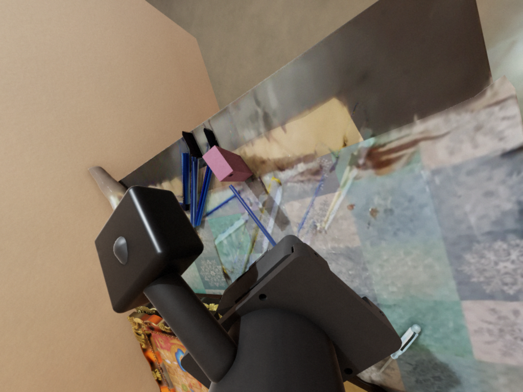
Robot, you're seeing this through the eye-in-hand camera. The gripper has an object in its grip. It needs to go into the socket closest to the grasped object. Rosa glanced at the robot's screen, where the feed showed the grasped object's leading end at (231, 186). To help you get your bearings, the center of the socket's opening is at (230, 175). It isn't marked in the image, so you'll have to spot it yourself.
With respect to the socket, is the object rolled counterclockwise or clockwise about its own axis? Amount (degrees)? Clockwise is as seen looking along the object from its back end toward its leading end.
Can't tell exactly from this view: probably between 29° clockwise and 41° counterclockwise. A closer look or another angle would help.
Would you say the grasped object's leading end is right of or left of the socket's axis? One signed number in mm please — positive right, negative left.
-8.3
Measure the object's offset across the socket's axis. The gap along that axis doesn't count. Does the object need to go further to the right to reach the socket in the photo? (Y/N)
Y
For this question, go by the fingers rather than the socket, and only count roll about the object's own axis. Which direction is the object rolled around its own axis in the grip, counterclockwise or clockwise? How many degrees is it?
Can't tell exactly from this view: somewhere between 41° clockwise and 29° counterclockwise. A closer look or another angle would help.
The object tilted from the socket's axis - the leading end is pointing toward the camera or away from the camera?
Away
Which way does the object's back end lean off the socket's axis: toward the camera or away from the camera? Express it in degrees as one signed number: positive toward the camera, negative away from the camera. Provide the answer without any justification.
23
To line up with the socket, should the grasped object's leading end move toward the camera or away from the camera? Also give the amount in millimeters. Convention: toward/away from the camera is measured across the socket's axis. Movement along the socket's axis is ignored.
Hard to tell from this view: probably between 5.0 mm toward and 17.0 mm away. A closer look or another angle would help.
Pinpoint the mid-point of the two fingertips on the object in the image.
(281, 251)
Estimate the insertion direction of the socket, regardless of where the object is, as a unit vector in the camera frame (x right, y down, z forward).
[-0.59, -0.81, 0.07]
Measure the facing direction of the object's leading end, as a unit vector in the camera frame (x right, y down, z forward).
[-0.57, -0.69, 0.45]
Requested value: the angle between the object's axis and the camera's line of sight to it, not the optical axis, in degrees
55°
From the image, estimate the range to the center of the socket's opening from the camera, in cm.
24.7 cm
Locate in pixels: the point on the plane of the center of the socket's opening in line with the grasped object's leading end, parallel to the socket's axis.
(225, 177)
